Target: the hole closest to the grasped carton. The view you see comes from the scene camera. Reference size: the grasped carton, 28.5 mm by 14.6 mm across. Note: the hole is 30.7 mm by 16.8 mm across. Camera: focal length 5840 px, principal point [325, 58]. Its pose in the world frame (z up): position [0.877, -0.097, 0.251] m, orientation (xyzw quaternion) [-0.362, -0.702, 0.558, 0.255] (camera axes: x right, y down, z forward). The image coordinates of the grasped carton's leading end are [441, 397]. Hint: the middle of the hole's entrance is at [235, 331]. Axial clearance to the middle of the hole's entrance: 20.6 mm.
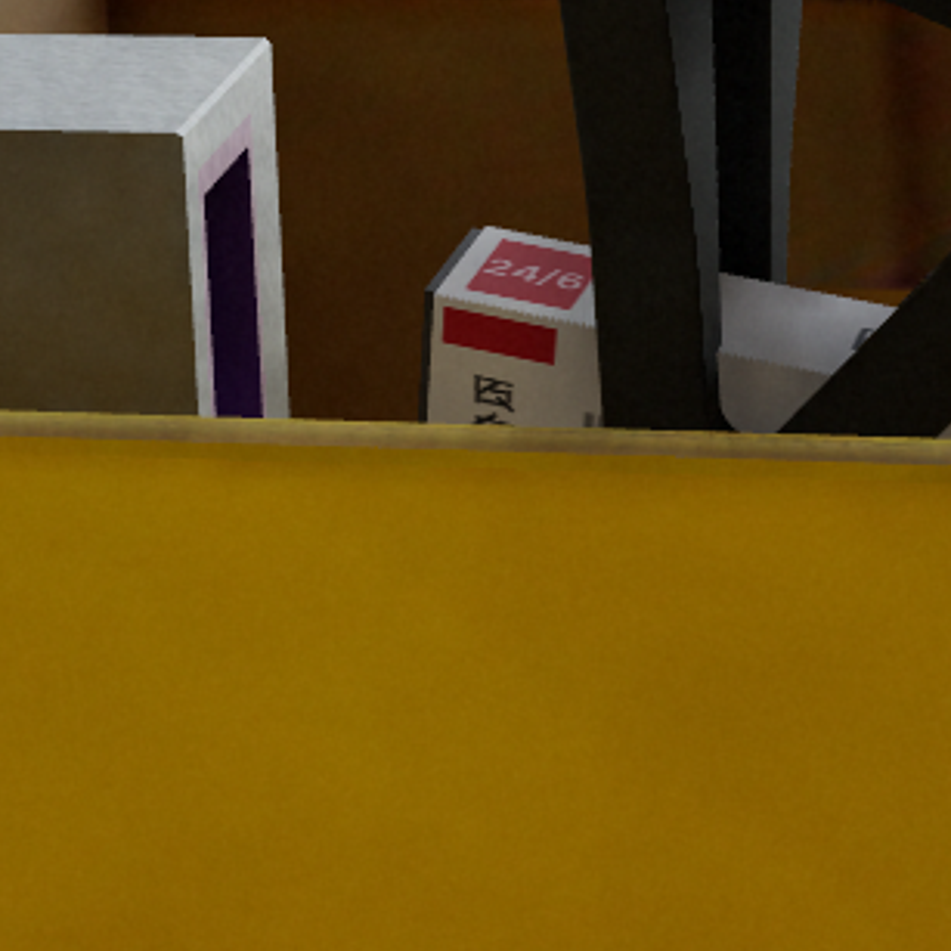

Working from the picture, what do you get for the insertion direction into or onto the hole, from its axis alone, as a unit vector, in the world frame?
[0.41, -0.91, 0.00]
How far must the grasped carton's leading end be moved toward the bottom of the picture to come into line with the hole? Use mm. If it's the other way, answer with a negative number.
-5.5
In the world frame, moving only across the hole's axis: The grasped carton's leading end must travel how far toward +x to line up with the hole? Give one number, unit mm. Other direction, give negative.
-6.2
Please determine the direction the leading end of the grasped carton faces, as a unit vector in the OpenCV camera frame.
[-0.94, -0.18, 0.29]
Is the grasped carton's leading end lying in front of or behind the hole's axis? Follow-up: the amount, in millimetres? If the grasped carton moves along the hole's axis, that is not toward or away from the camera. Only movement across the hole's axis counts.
5.4 mm in front
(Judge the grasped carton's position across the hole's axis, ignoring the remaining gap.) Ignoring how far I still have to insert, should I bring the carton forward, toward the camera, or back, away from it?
I should bring it back.
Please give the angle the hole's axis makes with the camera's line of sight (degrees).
76
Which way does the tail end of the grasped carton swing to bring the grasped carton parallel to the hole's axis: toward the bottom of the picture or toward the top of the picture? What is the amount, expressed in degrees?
10 deg up
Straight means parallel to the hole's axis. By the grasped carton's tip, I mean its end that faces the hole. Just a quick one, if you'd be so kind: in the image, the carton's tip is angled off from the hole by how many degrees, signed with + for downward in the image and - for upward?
-10°
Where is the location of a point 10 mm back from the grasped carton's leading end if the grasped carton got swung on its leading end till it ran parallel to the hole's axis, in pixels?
[550, 400]
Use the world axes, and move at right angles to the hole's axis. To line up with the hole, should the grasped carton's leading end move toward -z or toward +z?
+z
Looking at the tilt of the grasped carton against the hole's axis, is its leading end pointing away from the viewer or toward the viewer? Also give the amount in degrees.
3 deg away
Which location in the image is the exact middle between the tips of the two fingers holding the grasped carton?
[711, 552]
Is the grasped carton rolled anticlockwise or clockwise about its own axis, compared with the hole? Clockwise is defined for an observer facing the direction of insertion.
anticlockwise
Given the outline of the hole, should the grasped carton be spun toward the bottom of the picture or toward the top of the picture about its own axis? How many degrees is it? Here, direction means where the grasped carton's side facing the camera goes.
9 deg up
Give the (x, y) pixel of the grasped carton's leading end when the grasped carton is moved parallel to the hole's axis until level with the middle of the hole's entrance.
[218, 391]
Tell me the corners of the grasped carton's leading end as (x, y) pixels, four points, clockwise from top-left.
[475, 222], [459, 499], [406, 573], [421, 291]
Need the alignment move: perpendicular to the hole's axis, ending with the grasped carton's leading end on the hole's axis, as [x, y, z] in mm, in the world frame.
[-6.2, -2.8, 3.6]
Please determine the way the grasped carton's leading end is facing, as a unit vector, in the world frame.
[0.31, -0.94, 0.15]
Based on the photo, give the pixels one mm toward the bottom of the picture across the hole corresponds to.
11.0
